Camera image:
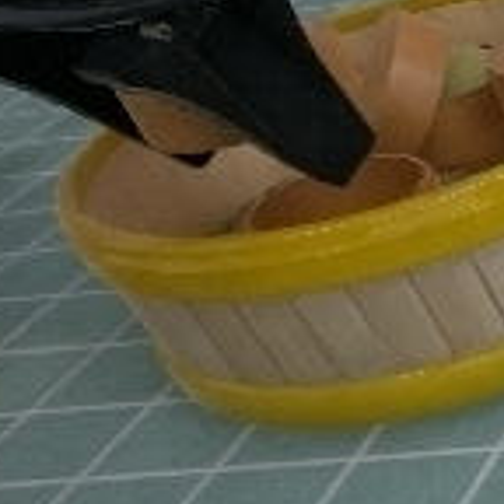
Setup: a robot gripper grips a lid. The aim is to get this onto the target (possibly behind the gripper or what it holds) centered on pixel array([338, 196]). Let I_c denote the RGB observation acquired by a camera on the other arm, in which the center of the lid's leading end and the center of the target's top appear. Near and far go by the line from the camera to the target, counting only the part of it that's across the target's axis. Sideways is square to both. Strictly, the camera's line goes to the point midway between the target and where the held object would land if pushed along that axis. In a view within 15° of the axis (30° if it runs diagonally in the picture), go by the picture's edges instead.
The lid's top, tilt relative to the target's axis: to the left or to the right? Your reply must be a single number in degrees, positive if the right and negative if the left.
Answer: 1.3
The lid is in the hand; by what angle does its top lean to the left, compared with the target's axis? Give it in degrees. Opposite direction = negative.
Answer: -1.3
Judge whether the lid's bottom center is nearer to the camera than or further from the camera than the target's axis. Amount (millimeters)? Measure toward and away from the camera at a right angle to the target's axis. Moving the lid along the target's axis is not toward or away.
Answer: Unclear from this view: probably between 10.0 mm nearer and 3.0 mm further. A closer look or another angle would help.
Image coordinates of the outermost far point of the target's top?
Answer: (321, 168)
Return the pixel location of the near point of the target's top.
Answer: (356, 225)
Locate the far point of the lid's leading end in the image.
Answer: (243, 84)
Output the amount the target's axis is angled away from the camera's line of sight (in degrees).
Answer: 69.6°
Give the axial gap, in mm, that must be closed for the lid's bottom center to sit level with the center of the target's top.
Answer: 34.8 mm
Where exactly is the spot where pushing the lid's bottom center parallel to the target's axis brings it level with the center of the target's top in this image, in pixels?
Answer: (317, 206)
